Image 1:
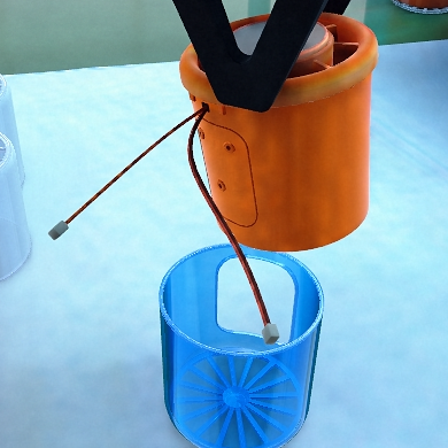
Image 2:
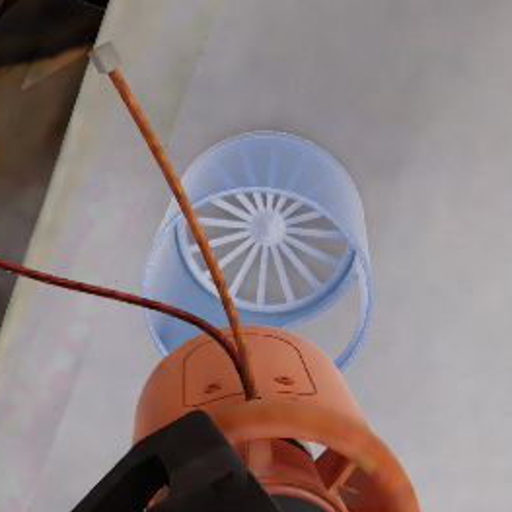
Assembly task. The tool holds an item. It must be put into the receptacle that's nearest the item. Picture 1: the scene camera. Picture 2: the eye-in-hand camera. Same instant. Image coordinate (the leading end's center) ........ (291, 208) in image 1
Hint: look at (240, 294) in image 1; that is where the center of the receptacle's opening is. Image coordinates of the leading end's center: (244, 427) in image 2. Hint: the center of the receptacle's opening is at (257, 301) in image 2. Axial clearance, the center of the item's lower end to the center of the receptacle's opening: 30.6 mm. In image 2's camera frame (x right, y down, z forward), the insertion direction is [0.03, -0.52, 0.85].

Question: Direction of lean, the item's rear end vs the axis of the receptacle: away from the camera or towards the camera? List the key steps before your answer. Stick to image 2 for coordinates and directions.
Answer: Leading end at (244, 427)
20 mm back along its center line: (252, 467)
If it were straight, that would be at (239, 473)
The difference has a component of 7.7 px towards the camera
At about 4.07 px/mm, that's 7.7 / 4.07 = 1.9 mm
Its rear end leans asin(1.9 / 20) = 5° that way, so its leading end points away from the camera
Answer: Towards
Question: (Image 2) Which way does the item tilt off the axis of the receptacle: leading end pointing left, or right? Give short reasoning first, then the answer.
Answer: Leading end at (244, 427)
20 mm back along its center line: (252, 467)
If it were straight, that would be at (239, 473)
The difference has a component of 12.3 px right
At about 4.78 px/mm, that's 12.3 / 4.78 = 2.6 mm
Its rear end leans asin(2.6 / 20) = 7° that way, so its leading end points left
Answer: Left
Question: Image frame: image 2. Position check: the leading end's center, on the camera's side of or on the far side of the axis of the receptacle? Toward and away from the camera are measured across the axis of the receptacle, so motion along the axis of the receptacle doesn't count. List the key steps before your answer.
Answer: Image 2: leading end at (244, 427), receptacle at (257, 301)
Image 1: leading end at (291, 208), receptacle at (240, 294)
Let g be the gap along the axis, d the offset away from image 2's camera, and s the offset to the right in image 2
s ≈ 0.9 mm
In image 2 it looks 28.2 mm out along the axis: 0.39 g + 0.92 d = 28.2
In image 1 it looks 28.8 mm out along the axis: 0.73 g + 0.33 d + 0.59 s = 28.8
Solving: g = 30.8 mm, d = 17.6 mm
Answer: Far side
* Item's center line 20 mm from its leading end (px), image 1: (286, 154)
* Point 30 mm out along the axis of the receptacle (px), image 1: (244, 225)
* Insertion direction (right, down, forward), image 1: [0.02, 0.81, 0.59]
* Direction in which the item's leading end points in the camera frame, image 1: [0.16, 0.84, 0.52]
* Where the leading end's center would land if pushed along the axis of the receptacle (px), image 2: (252, 367)
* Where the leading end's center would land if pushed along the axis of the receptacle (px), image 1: (285, 278)
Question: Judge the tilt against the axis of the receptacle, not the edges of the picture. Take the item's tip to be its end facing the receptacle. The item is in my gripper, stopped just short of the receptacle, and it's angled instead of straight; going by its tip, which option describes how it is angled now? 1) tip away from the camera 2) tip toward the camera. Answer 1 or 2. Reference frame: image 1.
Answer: 2
